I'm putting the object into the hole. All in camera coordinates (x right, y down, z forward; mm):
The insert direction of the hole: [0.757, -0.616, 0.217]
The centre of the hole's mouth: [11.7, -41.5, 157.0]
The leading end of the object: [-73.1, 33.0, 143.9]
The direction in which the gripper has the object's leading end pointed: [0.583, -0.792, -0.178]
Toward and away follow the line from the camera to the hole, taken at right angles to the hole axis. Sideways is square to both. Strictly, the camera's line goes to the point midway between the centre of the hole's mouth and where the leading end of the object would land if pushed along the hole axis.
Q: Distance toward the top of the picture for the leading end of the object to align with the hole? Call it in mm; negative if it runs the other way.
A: 6

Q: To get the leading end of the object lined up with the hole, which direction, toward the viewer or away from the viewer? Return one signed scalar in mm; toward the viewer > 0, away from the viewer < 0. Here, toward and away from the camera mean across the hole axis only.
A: 11

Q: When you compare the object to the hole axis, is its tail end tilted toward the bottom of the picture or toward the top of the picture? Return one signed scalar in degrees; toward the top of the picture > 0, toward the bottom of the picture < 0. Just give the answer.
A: -17

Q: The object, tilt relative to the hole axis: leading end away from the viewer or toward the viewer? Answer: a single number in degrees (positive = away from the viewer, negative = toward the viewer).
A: -21
